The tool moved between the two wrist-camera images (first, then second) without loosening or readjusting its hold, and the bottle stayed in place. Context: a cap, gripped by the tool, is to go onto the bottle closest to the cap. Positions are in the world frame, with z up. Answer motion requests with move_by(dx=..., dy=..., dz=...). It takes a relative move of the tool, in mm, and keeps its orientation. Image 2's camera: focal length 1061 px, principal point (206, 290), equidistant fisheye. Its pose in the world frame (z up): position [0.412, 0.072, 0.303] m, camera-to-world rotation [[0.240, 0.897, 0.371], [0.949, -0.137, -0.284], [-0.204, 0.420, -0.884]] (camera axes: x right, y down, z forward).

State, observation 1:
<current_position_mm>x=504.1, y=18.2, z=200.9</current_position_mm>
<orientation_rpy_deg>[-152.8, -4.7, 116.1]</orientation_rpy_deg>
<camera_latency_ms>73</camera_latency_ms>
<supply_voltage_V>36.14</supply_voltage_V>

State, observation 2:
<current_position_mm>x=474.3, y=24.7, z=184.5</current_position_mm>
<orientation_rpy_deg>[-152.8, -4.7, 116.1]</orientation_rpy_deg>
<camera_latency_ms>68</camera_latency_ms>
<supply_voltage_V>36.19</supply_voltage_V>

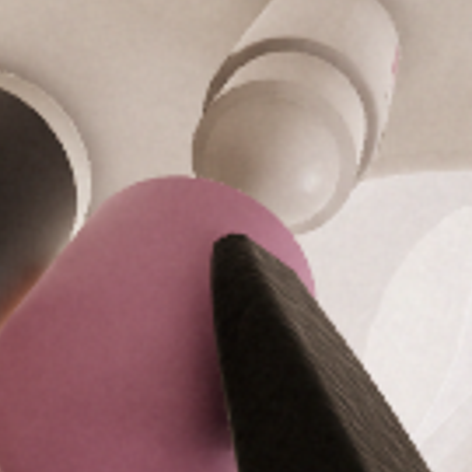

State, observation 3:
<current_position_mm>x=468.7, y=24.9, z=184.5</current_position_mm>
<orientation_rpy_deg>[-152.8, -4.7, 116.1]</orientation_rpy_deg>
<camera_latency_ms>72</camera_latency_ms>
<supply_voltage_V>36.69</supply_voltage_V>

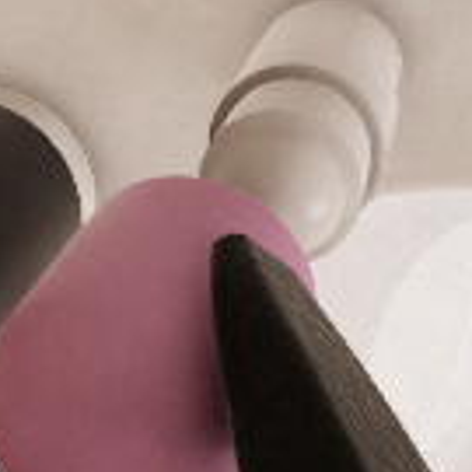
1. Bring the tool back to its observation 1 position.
move_by(dx=35.4, dy=-6.7, dz=16.4)

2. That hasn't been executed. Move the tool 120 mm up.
move_by(dx=0.0, dy=0.0, dz=120.0)

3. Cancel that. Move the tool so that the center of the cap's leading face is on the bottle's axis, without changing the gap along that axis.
move_by(dx=1.4, dy=6.0, dz=0.0)
